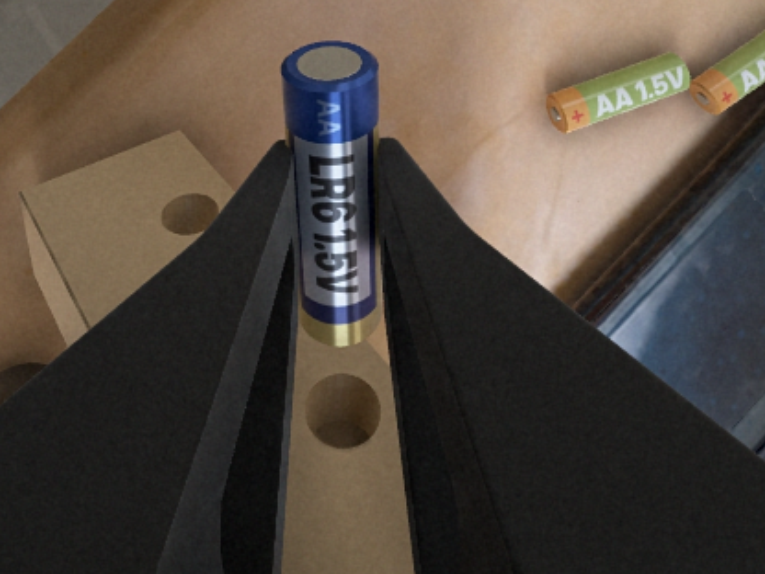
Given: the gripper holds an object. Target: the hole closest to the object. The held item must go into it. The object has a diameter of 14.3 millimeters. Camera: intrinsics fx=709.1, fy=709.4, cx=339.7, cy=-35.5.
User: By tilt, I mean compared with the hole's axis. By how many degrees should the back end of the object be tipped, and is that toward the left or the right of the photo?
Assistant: 4°, toward the right.
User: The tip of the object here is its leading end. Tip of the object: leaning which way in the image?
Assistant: Right
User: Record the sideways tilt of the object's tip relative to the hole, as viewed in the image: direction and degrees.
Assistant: Right, 4°
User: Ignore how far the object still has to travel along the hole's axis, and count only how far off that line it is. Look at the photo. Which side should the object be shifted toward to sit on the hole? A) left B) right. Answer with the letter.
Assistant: B
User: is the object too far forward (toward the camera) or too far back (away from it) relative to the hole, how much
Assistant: too far forward, 4.8 mm
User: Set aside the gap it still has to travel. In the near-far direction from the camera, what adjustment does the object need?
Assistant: Move it farther from the camera.
